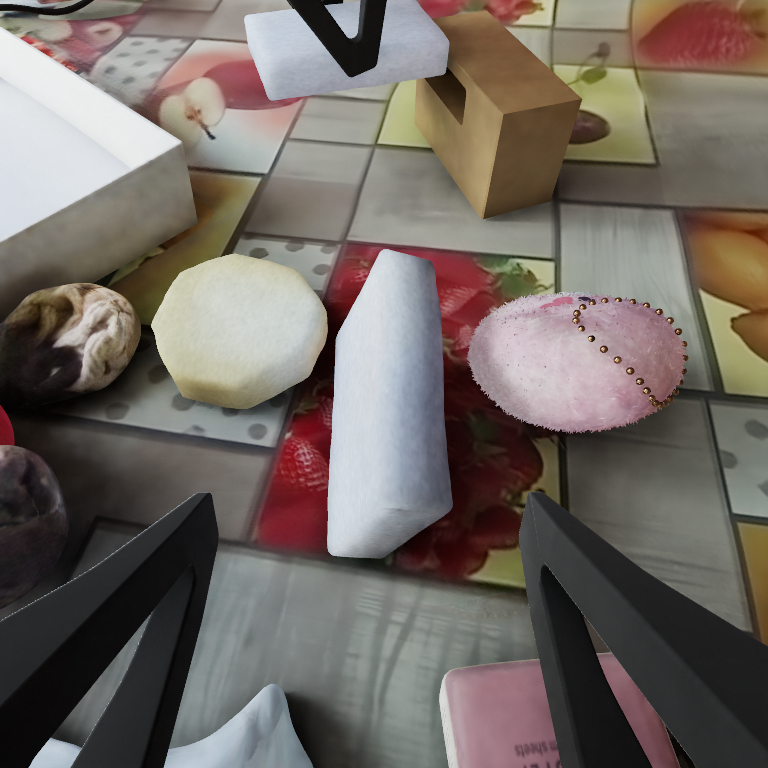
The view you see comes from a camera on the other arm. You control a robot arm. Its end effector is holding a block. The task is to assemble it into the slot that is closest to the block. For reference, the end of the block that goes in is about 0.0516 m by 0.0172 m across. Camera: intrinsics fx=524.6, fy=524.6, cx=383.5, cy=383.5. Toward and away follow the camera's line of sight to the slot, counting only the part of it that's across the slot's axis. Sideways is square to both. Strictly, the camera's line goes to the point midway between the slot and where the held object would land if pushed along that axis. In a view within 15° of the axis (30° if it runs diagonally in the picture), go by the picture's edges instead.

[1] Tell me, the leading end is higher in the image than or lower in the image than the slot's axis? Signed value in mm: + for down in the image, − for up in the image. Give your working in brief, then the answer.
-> Leading end at [430, 33], slot at [443, 83]
Gap along the axis ≈ 0.9 mm
Pushed straight in, it lands at [431, 33]
Its miss has a component of 51.0 px up in the image
Scale that way ≈ 2.28 px/mm
Offset = 51.0 / 2.28 = 22.4 mm
Answer: -22.4
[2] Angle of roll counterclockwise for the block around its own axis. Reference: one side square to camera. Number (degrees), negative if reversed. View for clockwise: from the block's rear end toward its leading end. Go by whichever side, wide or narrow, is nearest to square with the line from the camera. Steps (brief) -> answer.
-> Across its leading end, its midline runs from [428, 51] to [431, 15]
Square to the camera, that would run from [431, 52] to [429, 14]
So it's rolled about 25° clockwise
Answer: -25
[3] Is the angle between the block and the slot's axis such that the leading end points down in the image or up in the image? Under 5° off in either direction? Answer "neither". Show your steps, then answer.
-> Leading end at [430, 33]
50 mm back along its center line: [335, 46]
If it were straight, that would be at [335, 48]
The difference has a component of 2.5 px up in the image
At about 2.43 px/mm, that's 2.5 / 2.43 = 1.0 mm
Its rear end leans asin(1.0 / 50) = 1° that way, so its leading end points down in the image
Answer: neither
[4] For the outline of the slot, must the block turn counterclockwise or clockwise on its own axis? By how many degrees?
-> counterclockwise, 2°
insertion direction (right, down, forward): [0.94, -0.27, 0.19]
